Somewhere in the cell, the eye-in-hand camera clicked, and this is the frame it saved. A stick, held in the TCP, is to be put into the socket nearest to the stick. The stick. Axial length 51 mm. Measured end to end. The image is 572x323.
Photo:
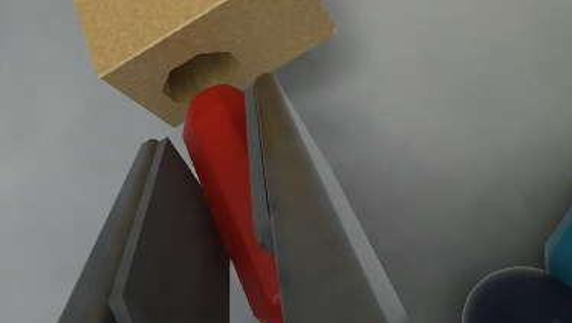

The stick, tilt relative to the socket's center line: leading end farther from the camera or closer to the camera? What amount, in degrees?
3.6 degrees closer
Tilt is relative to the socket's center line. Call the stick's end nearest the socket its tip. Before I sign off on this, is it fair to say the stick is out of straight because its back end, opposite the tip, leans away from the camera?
Yes
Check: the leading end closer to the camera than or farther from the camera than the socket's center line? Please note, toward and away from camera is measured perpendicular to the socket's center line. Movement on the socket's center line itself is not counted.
Closer
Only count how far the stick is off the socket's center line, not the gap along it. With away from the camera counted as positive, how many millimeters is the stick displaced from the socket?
-4 mm
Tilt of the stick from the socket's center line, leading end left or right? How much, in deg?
0.4 degrees left
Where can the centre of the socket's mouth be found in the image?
[201, 78]
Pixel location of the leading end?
[211, 98]
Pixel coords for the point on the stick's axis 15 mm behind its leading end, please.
[238, 157]
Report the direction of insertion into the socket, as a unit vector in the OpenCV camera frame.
[-0.36, -0.78, 0.52]
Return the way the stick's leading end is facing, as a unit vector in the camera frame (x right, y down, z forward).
[-0.37, -0.80, 0.46]
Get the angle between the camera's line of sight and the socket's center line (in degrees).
58.1
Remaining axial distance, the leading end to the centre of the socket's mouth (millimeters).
8 mm
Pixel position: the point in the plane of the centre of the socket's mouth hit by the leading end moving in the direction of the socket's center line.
[199, 69]
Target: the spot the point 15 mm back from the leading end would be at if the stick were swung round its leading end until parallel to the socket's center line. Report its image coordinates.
[237, 156]
